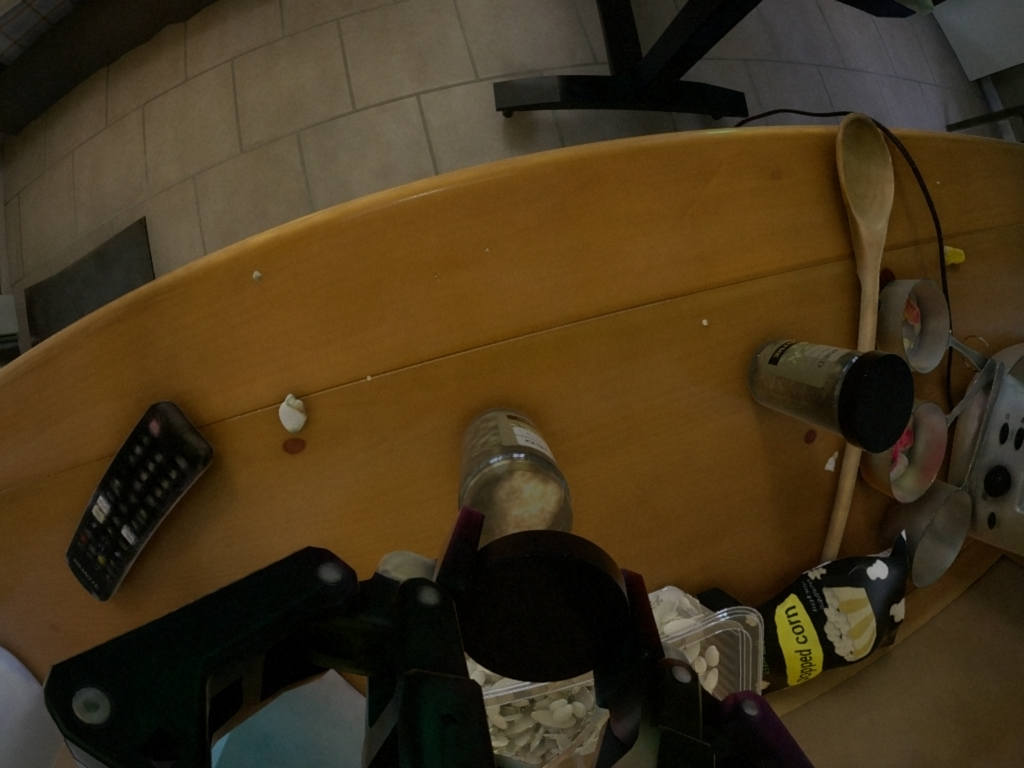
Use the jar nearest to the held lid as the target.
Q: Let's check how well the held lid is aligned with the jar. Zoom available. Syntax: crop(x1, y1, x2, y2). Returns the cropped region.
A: crop(370, 380, 710, 720)
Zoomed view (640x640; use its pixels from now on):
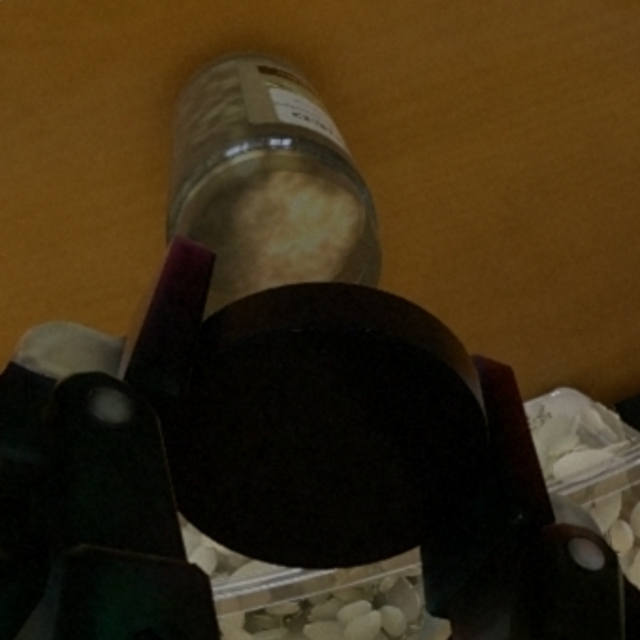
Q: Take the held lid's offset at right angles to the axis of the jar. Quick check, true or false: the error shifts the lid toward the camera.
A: False
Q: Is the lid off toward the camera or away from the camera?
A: away from the camera
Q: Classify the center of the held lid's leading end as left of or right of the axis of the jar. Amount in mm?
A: 1.0 mm right
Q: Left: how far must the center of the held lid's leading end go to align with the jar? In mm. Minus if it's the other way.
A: 1.0
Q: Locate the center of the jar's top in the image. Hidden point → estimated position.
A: [279, 268]
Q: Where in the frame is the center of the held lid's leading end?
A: [321, 413]
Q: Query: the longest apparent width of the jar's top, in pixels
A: 209
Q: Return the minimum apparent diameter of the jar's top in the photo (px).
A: 182
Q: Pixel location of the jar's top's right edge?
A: [381, 243]
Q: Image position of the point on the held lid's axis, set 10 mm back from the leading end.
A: [320, 461]
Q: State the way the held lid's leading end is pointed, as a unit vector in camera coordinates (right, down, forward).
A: [0.07, -0.22, 0.97]
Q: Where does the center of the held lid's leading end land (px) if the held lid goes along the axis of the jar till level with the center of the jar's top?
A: [290, 290]
